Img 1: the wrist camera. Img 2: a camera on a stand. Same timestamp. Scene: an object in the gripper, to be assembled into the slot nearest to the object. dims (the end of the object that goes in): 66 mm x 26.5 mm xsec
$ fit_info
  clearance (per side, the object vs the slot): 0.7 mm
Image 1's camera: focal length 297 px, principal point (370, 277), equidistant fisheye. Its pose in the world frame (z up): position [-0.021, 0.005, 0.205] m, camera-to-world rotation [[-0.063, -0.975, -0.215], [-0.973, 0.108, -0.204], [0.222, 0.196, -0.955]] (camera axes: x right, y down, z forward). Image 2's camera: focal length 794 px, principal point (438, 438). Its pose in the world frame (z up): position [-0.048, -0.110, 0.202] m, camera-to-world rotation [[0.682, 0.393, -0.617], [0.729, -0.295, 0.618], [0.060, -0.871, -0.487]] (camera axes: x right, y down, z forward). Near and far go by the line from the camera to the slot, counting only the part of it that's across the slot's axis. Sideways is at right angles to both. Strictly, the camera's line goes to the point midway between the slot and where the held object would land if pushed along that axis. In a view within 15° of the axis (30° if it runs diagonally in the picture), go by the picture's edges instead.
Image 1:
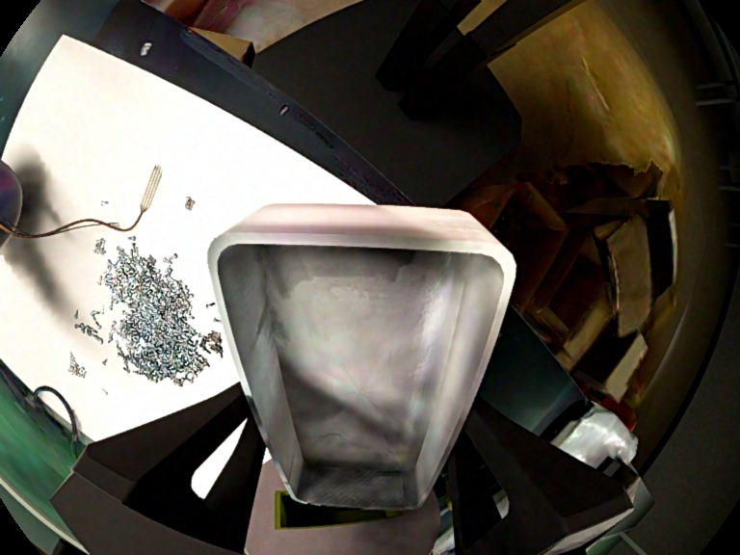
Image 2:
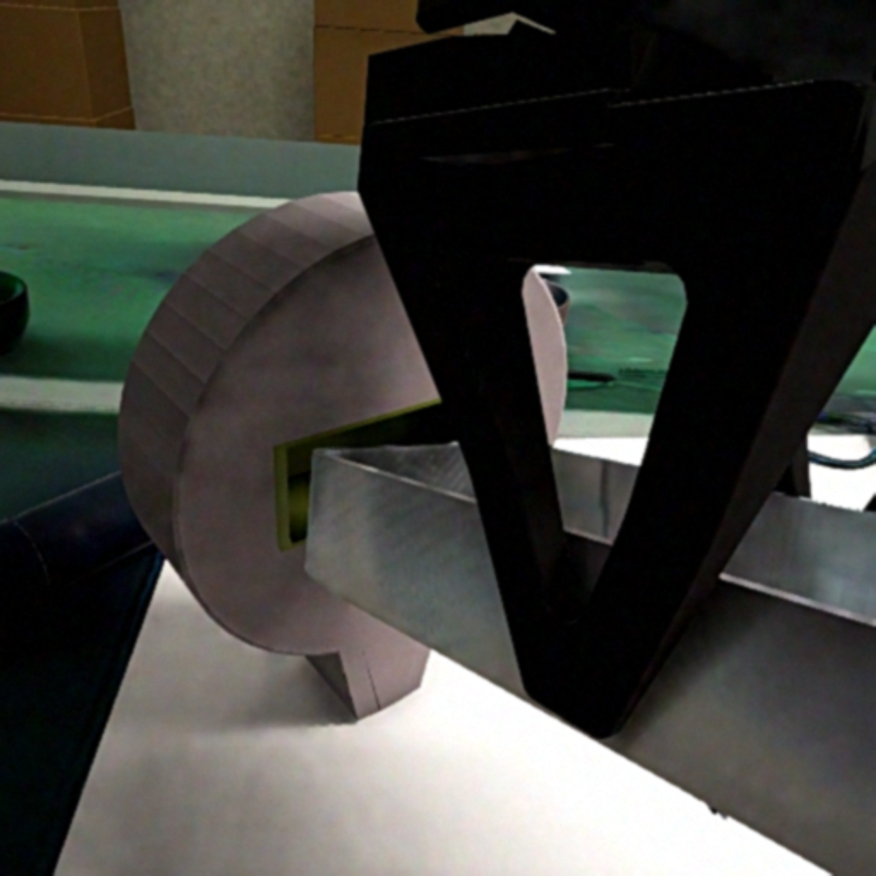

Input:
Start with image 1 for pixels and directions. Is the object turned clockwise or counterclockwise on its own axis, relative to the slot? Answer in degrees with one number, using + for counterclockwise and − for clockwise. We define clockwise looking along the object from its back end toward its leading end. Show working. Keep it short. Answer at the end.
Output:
Across its leading end, its midline runs from (302, 482) to (413, 488)
Matched to the slot, that would run from (302, 494) to (411, 477)
So it's rolled about 14° clockwise
=> -14

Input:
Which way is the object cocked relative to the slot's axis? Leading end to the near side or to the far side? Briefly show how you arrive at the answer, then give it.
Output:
Leading end at (357, 487)
50 mm back along its center line: (358, 443)
If it were straight, that would be at (358, 420)
The difference has a component of 19.4 px to the near side
At about 1.46 px/mm, that's 19.4 / 1.46 = 13.3 mm
Its back end leans asin(13.3 / 50) = 15° that way, so its leading end points to the far side
=> far side

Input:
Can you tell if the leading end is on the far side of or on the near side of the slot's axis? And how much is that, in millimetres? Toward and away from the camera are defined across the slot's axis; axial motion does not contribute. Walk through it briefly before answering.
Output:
Image 1: leading end at (357, 487), slot at (336, 506)
Image 2: leading end at (419, 498), slot at (402, 459)
Let g be the gap along the axis, d the offset away from image 1's camera, and s the offset to the right in image 1
s ≈ 12.5 mm
In image 1 it looks 9.9 mm out along the axis: 0.57 g + 0.82 d - 0.05 s = 9.9
In image 2 it looks 4.9 mm across the axis (down is positive): 0.8 d + 0.6 s = 4.9
Solving: g = 23.1 mm, d = -3.2 mm
=> near side, 3.2 mm

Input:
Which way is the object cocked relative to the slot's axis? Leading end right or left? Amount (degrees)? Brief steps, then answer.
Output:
Leading end at (357, 487)
50 mm back along its center line: (358, 443)
If it were straight, that would be at (358, 420)
The difference has a component of 1.8 px left
At about 2.32 px/mm, that's 1.8 / 2.32 = 0.8 mm
Its back end leans asin(0.8 / 50) = 1° that way, so its leading end points right
=> right, 1°
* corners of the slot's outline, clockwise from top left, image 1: (279, 492), (385, 482), (397, 514), (280, 527)
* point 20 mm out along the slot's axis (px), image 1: (334, 487)
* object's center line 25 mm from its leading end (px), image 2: (494, 525)
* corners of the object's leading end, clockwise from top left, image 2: (311, 448), (514, 439), (504, 539), (303, 570)
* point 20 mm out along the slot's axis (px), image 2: (449, 495)
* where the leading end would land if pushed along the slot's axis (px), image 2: (364, 455)
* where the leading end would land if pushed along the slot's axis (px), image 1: (357, 509)
